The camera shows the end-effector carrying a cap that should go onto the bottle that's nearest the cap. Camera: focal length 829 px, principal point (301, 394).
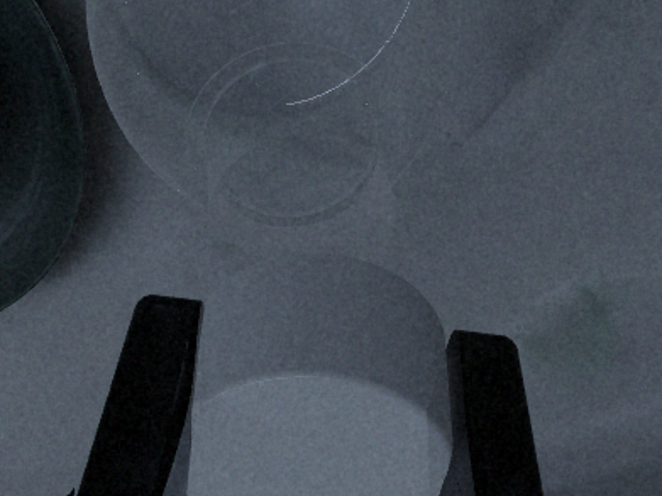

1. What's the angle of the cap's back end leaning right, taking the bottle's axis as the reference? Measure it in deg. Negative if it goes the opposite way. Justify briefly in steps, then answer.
Leading end at (318, 353)
10 mm back along its center line: (314, 417)
If it were straight, that would be at (326, 415)
The difference has a component of 12.4 px left
At about 9.13 px/mm, that's 12.4 / 9.13 = 1.4 mm
Its back end leans asin(1.4 / 10) = 8° that way, so its leading end points right
So: -8
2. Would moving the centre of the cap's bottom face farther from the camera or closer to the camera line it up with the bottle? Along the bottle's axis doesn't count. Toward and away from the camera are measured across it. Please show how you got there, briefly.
Leading end at (318, 353), bottle at (293, 156)
Gap along the axis ≈ 42.1 mm
Pushed straight on, it lands at (293, 168)
Its miss has a component of 12.1 px farther from the camera
Scale that way ≈ 5.9 px/mm
Offset = 12.1 / 5.9 = 2.1 mm
So: closer
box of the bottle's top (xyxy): [183, 46, 401, 246]
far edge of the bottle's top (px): (305, 246)
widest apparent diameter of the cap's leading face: 252 px
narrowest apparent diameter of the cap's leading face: 181 px
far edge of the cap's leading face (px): (329, 434)
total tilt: 8 deg
